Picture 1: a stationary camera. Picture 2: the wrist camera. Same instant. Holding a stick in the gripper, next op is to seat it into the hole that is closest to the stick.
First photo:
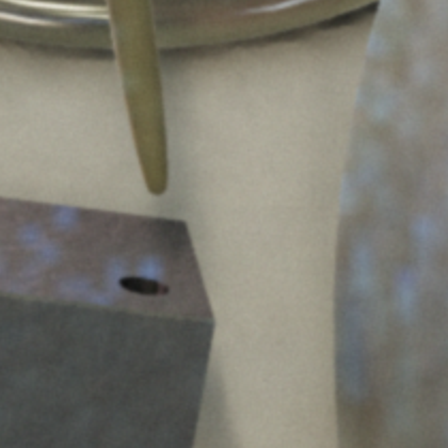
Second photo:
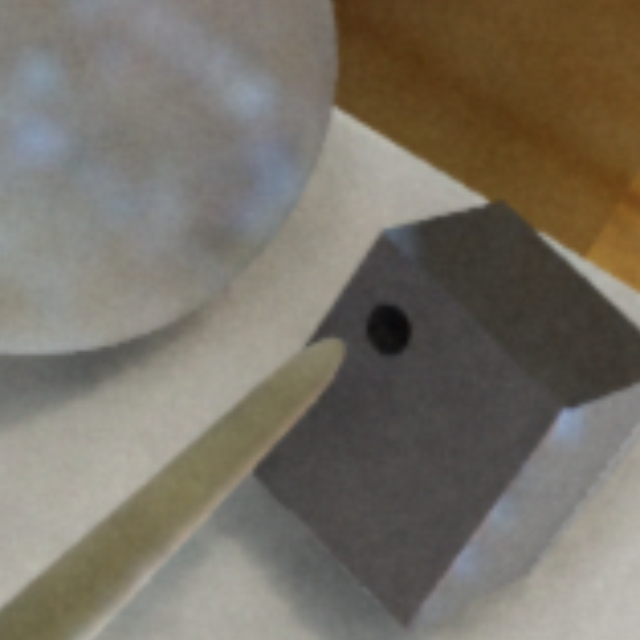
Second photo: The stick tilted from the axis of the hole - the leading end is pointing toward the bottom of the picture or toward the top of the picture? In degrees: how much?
up, 6 degrees
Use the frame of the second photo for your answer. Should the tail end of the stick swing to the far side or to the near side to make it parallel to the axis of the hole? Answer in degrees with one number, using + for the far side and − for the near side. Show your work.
Leading end at (334, 347)
50 mm back along its center line: (248, 431)
If it were straight, that would be at (58, 431)
The difference has a component of 154.6 px to the near side
At about 7.87 px/mm, that's 154.6 / 7.87 = 19.6 mm
Its tail end leans asin(19.6 / 50) = 23° that way, so its leading end points to the far side
So: +23
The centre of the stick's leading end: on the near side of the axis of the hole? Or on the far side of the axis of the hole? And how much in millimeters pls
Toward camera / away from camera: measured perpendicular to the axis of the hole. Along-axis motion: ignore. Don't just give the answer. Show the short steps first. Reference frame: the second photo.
The second photo: leading end at (334, 347), hole at (388, 329)
The first photo: leading end at (158, 192), hole at (144, 286)
Let g be the gap along the axis, d the offset away from the second photo's camera, and s the offset downward in the second photo
s ≈ 0.1 mm
In the second photo it looks 6.6 mm out along the axis: 0.56 g + 0.83 d = 6.6
In the first photo it looks 11.6 mm out along the axis: 0.95 g + 0.28 d + 0.13 s = 11.6
Solving: g = 12.3 mm, d = -0.3 mm
So: near side, 0.3 mm
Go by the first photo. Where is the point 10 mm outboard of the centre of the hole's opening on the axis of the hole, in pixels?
(157, 209)
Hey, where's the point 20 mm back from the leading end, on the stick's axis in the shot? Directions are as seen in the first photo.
(137, 56)
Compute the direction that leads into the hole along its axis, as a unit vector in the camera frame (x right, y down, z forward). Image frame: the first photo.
[-0.17, 0.94, 0.29]
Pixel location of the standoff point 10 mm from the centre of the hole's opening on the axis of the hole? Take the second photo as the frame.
(342, 343)
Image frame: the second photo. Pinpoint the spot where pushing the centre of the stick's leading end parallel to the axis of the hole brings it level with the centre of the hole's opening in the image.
(391, 330)
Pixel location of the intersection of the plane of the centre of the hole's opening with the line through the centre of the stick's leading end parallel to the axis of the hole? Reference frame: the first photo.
(141, 286)
